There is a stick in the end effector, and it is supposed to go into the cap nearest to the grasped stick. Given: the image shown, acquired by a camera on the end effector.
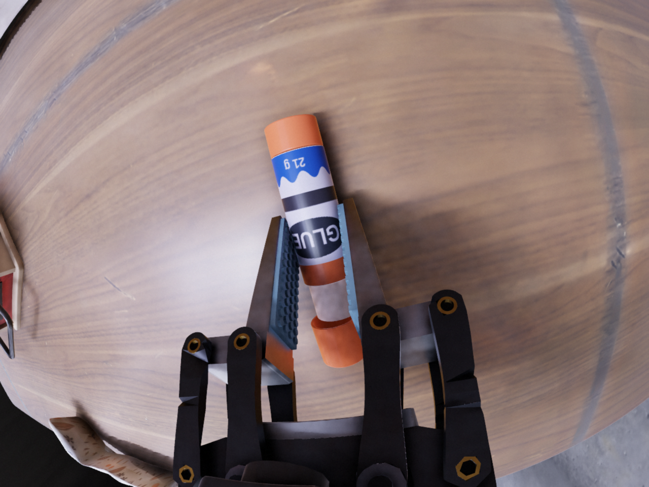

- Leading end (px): (338, 311)
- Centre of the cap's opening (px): (334, 317)
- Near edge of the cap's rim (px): (336, 326)
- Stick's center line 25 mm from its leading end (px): (326, 266)
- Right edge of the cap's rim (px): (355, 310)
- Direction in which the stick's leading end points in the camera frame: [0.25, 0.95, 0.17]
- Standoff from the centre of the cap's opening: 2.3 mm
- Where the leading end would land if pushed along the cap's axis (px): (339, 314)
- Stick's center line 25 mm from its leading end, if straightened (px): (325, 266)

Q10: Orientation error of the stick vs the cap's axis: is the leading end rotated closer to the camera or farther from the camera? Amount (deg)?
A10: 1° farther

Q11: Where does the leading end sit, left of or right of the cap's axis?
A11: Right

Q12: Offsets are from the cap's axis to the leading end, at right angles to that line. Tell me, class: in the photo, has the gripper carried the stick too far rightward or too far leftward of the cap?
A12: It has carried it too far rightward.

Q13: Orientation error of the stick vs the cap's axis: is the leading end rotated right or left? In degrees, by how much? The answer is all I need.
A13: 1° left
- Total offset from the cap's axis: 3.1 mm
